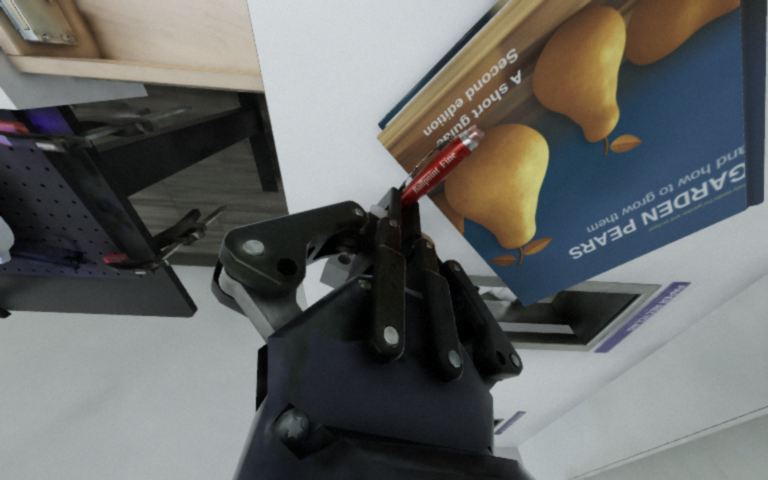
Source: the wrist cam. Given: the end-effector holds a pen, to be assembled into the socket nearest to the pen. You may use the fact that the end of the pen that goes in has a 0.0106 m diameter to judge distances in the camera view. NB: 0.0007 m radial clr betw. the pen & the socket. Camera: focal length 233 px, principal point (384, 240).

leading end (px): (348, 254)
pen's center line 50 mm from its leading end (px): (380, 224)
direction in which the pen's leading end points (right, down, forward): [-0.57, 0.48, 0.67]
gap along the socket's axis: 3.3 mm
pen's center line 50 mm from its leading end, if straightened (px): (367, 206)
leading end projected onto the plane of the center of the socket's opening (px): (347, 256)
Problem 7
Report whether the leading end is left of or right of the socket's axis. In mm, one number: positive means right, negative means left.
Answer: 1.2
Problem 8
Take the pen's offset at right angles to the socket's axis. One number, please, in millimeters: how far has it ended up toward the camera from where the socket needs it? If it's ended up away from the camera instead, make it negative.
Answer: -4.3 mm
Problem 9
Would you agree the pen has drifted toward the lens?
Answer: No
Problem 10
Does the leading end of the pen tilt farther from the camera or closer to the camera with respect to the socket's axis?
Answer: farther
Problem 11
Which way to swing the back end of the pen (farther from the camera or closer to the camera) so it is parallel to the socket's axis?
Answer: farther
